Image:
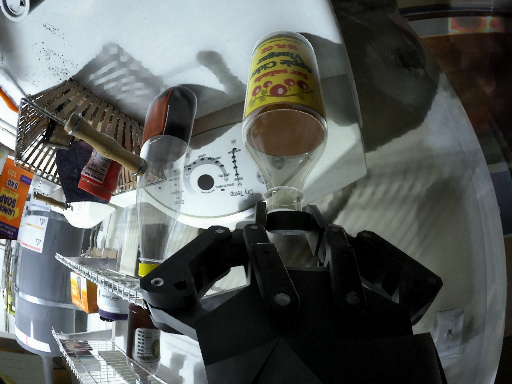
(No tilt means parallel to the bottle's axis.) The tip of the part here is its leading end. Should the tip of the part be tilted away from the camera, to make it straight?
Yes
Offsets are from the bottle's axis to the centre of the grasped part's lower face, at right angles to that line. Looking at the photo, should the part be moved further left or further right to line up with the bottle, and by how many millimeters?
Further left, 3.9 mm
